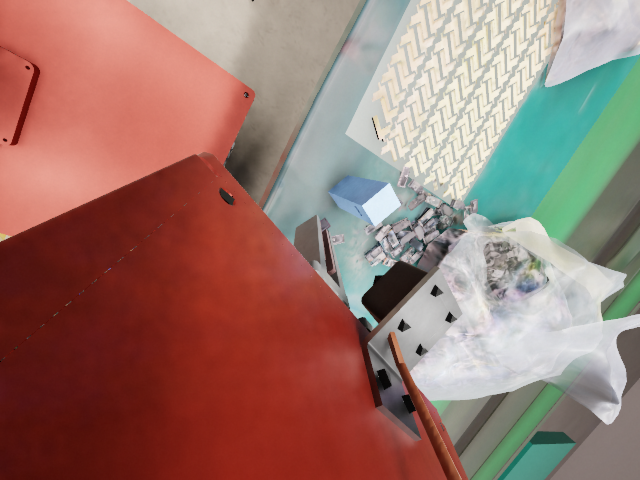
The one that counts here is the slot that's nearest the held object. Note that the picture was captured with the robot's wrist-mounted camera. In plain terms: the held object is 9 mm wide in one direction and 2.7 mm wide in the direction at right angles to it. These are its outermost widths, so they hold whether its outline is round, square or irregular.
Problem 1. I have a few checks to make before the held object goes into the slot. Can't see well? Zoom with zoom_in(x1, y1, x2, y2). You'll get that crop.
zoom_in(300, 180, 400, 280)
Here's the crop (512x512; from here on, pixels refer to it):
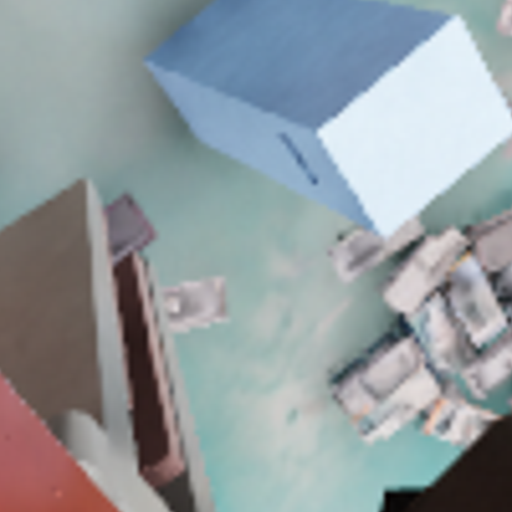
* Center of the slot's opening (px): (298, 157)
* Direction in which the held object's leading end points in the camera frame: [0.78, -0.62, 0.00]
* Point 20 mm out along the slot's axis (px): (199, 239)
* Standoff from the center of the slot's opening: 23.9 mm
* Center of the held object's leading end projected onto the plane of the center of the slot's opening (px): (261, 116)
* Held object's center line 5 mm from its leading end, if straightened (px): (119, 234)
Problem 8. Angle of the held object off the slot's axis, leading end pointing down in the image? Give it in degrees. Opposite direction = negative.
1.2
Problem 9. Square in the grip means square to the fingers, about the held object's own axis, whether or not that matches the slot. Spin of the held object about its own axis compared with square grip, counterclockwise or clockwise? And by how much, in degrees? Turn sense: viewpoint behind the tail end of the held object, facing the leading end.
Hard to tell from this view: probably between 44.0 degrees clockwise and 2.0 degrees clockwise. I'd look again from closer, or from another side.
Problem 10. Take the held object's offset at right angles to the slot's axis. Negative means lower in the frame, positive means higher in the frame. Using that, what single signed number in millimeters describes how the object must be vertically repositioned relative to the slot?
-8.6 mm
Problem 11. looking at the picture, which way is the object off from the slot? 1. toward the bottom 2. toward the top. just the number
2
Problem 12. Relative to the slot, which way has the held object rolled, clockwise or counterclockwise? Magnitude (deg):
Unclear from this view: probably between 33.0 degrees clockwise and 8.0 degrees counterclockwise. A closer look or another angle would help.
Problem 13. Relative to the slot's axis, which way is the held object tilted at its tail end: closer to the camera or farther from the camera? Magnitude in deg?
Farther, 1.3 degrees
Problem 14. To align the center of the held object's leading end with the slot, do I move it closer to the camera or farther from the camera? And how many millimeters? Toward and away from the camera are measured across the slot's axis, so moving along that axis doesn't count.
Unclear from this view: probably between 13.0 mm closer and 1.0 mm farther. A closer look or another angle would help.
